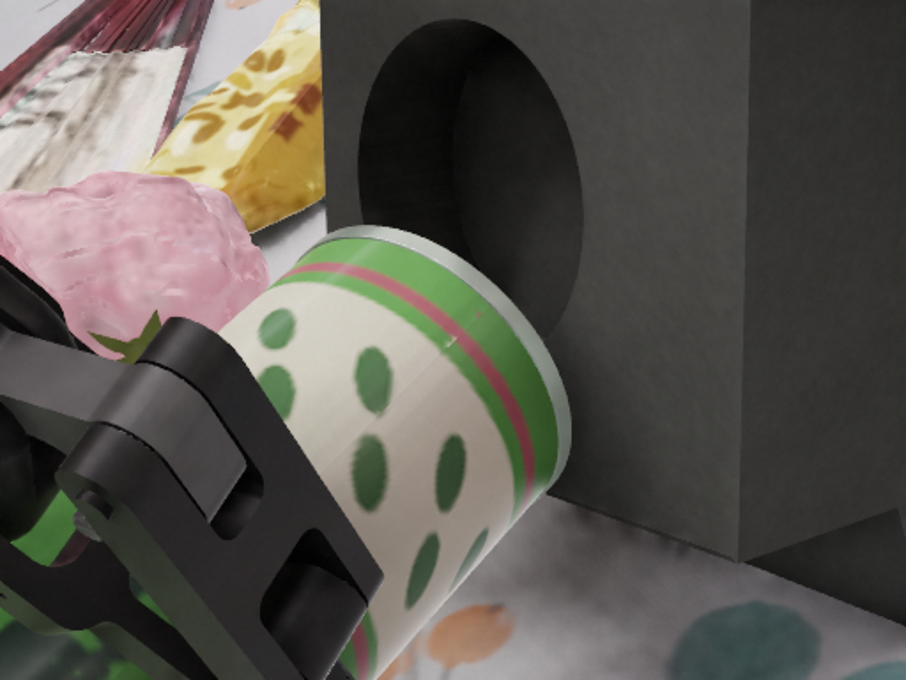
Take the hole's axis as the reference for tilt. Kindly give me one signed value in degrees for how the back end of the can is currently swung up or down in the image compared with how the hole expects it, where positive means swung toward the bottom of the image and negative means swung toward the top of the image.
+25°
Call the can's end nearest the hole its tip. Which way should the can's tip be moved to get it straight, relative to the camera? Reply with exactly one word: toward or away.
toward
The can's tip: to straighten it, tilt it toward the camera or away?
Toward, by 5°.
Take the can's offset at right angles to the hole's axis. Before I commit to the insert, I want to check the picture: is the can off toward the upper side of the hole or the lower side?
It's off toward the lower side in the picture.
